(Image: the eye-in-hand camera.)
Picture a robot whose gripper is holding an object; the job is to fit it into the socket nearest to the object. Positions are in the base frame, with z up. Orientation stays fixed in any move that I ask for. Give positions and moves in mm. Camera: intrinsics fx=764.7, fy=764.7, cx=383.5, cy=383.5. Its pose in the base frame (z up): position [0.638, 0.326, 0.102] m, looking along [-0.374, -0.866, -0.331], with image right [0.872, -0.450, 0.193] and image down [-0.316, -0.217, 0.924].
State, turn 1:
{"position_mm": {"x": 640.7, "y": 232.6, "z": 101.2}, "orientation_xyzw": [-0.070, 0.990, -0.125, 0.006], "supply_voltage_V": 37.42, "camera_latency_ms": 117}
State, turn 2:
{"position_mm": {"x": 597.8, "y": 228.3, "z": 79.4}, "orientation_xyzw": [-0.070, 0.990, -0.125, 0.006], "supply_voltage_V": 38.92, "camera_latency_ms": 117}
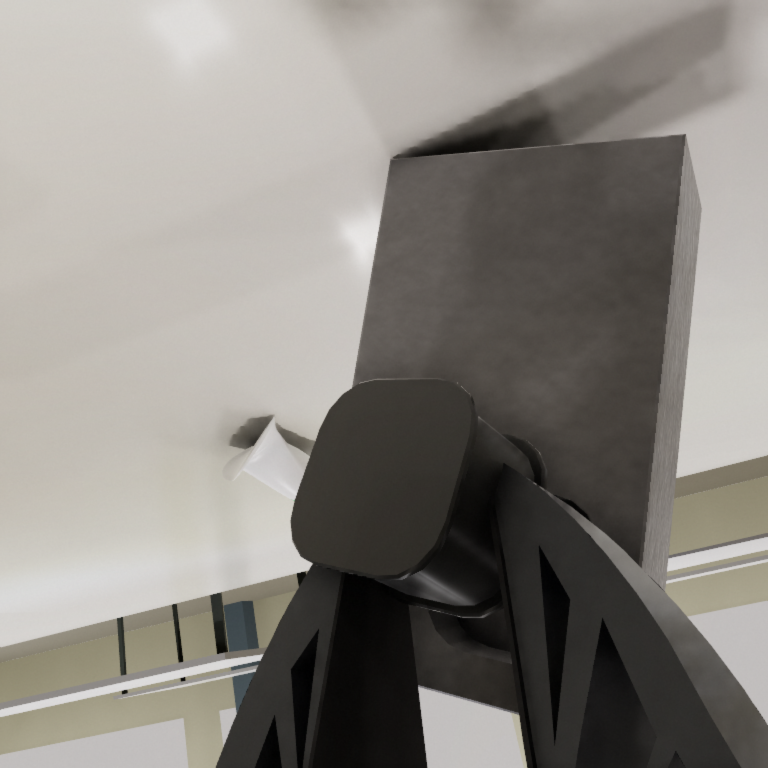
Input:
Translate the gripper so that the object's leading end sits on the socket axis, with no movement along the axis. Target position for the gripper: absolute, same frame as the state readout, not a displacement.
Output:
{"x": 594.2, "y": 228.3, "z": 86.2}
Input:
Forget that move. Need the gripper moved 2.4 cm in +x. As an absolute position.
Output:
{"x": 621.8, "y": 228.3, "z": 79.4}
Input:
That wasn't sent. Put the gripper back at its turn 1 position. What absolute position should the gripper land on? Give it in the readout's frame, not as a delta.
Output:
{"x": 640.7, "y": 232.6, "z": 101.2}
